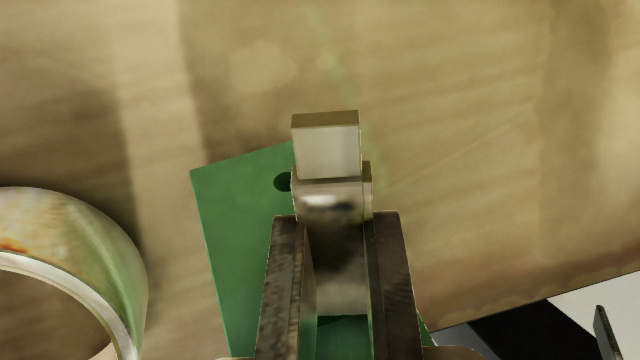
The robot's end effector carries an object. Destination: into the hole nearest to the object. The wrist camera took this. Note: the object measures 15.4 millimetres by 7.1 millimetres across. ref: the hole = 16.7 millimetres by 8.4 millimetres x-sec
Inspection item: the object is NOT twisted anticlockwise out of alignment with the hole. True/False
True
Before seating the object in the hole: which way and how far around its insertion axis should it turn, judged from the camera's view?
counterclockwise 19°
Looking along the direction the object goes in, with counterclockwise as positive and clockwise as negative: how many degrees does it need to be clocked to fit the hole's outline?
19°
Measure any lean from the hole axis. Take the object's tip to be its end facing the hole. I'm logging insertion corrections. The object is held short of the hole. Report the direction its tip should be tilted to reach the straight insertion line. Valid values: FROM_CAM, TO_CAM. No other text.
FROM_CAM
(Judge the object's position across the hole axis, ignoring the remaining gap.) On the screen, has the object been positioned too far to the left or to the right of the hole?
It has been positioned too far to the right.
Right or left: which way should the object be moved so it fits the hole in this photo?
left
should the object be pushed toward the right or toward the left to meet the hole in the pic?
toward the left
